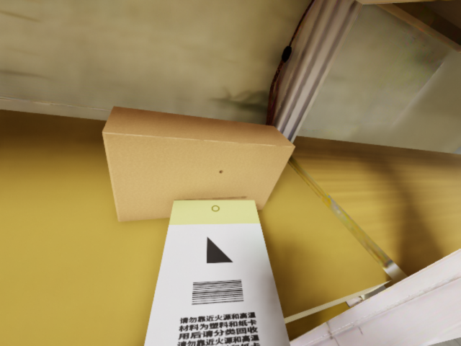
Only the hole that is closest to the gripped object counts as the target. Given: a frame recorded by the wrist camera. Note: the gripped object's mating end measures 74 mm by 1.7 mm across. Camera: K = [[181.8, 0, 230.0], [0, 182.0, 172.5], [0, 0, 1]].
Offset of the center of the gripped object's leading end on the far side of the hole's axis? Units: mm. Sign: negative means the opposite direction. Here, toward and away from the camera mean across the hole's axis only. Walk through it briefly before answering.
Leading end at (215, 200), hole at (213, 199)
Gap along the axis ≈ 10.0 mm
Pushed straight in, it lands at (212, 192)
Its miss has a component of 6.2 px to the near side
Scale that way ≈ 0.67 px/mm
Offset = 6.2 / 0.67 = 9.3 mm
Answer: -9.3
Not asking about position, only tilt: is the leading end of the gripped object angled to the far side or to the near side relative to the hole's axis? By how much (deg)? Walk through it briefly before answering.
Leading end at (215, 200)
50 mm back along its center line: (216, 253)
If it were straight, that would be at (231, 251)
The difference has a component of 1.3 px to the near side
At about 0.62 px/mm, that's 1.3 / 0.62 = 2.1 mm
Its tail end leans asin(2.1 / 50) = 2° that way, so its leading end points to the far side
Answer: far side, 2 deg
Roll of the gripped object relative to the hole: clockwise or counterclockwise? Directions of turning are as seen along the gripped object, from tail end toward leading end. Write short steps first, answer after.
Across its leading end, its midline runs from (176, 200) to (251, 200)
Matched to the hole, that would run from (176, 196) to (250, 204)
So it's rolled about 9° counterclockwise
Answer: counterclockwise
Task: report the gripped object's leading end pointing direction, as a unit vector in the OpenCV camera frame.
[-0.08, -0.65, 0.76]
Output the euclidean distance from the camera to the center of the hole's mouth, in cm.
18.4 cm
